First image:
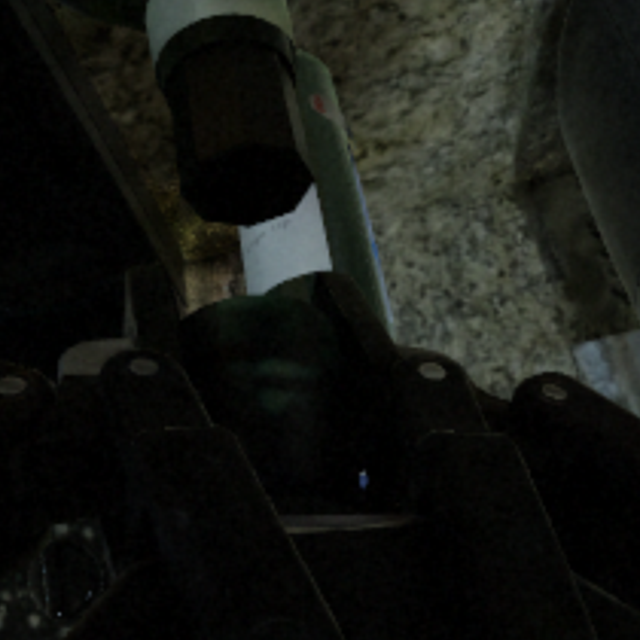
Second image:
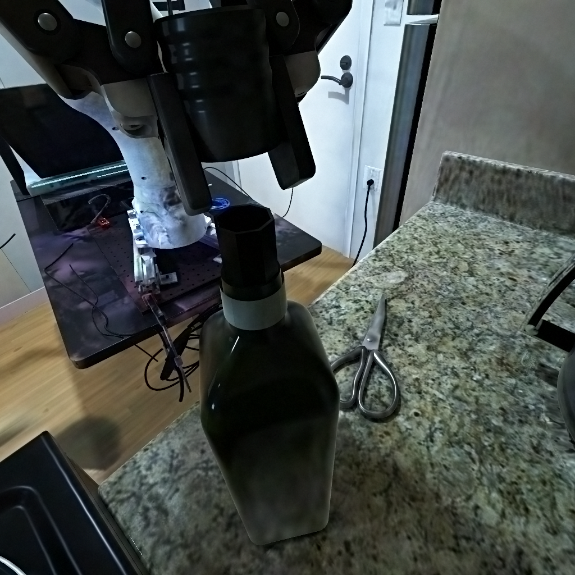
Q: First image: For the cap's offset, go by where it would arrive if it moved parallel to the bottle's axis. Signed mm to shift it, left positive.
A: -4 mm
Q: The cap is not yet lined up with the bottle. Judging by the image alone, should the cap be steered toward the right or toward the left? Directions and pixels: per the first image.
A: Toward the right
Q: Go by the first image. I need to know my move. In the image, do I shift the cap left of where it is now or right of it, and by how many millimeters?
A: Right of it, 4 mm
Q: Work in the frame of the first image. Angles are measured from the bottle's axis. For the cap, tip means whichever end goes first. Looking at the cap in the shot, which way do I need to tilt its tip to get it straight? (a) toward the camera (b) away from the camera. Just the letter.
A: a
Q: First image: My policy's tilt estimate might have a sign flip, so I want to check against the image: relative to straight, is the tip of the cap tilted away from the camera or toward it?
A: The tip is tilted away from the camera.
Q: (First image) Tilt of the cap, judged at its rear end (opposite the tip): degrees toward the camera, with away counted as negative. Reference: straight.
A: 7°
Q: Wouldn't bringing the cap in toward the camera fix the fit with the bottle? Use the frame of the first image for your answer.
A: Yes
